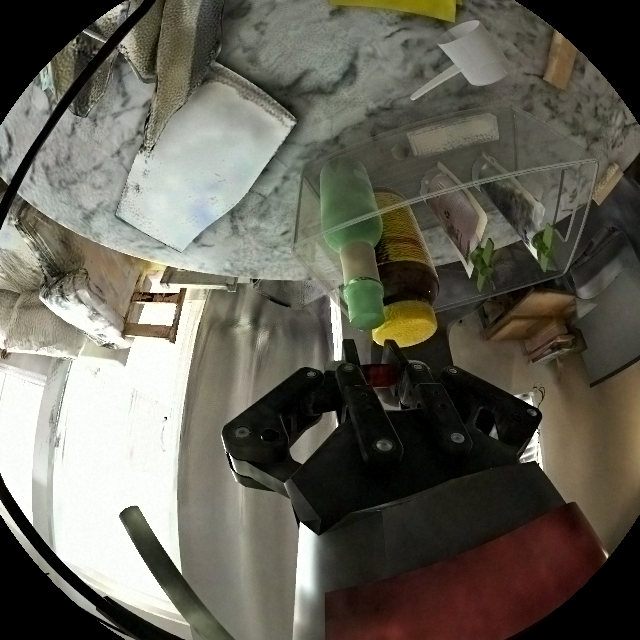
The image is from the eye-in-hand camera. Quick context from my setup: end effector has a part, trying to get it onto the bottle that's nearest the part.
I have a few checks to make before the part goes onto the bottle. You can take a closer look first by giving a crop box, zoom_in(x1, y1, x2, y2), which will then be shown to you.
zoom_in(300, 290, 420, 410)
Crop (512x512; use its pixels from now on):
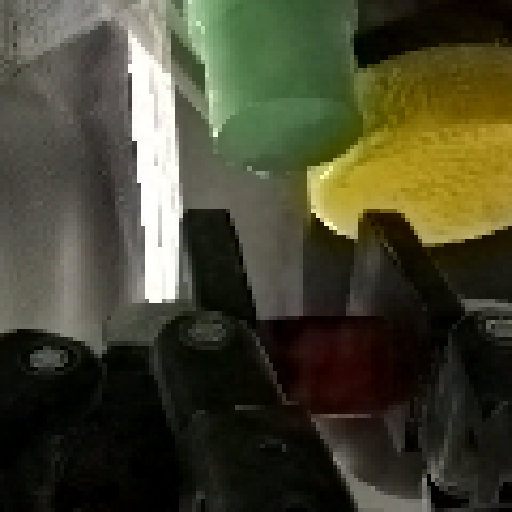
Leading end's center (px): (306, 324)
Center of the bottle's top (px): (289, 137)
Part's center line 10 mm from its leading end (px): (308, 394)
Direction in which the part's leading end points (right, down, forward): [0.00, -0.96, 0.27]
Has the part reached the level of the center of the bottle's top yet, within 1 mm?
No
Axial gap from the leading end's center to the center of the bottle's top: 23.5 mm
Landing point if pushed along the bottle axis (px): (290, 178)
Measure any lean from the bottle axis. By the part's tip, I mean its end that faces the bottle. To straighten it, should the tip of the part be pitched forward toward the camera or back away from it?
The tip should be pitched back away from the camera.
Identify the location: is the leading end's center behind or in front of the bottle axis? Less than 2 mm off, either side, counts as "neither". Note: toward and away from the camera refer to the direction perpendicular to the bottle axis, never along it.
Behind
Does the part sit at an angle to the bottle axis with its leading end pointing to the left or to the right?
Right
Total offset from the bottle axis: 12.6 mm
